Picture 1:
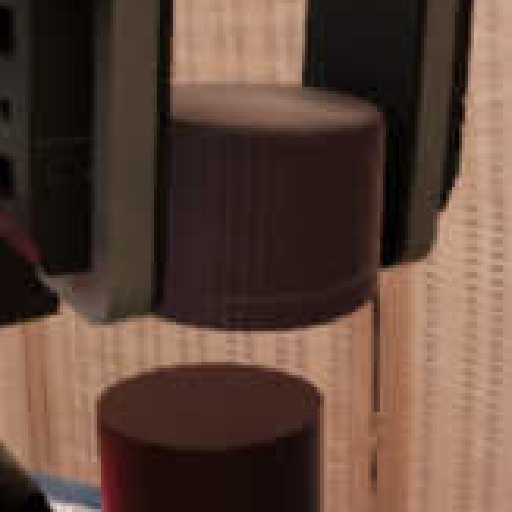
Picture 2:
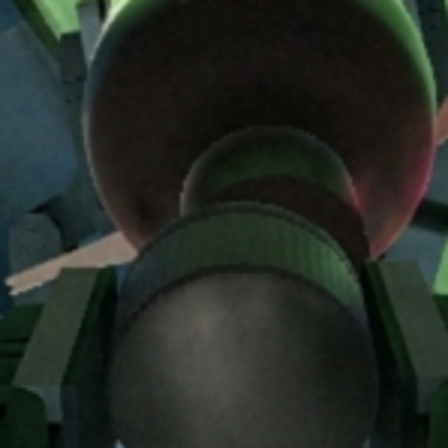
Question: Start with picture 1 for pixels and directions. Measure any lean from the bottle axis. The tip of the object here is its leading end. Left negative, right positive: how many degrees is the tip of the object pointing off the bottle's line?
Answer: -3.1°
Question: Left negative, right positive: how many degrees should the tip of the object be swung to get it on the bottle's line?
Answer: 3.1°
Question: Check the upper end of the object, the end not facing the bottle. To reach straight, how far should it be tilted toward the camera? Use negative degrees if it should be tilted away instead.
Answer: -4.0°
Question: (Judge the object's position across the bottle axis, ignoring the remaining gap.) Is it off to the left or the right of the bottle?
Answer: right
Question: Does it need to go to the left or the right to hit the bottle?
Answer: left
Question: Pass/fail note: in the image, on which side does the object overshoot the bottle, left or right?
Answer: Right
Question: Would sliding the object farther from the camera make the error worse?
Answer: Yes
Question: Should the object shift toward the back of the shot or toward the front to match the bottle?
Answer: Toward the front
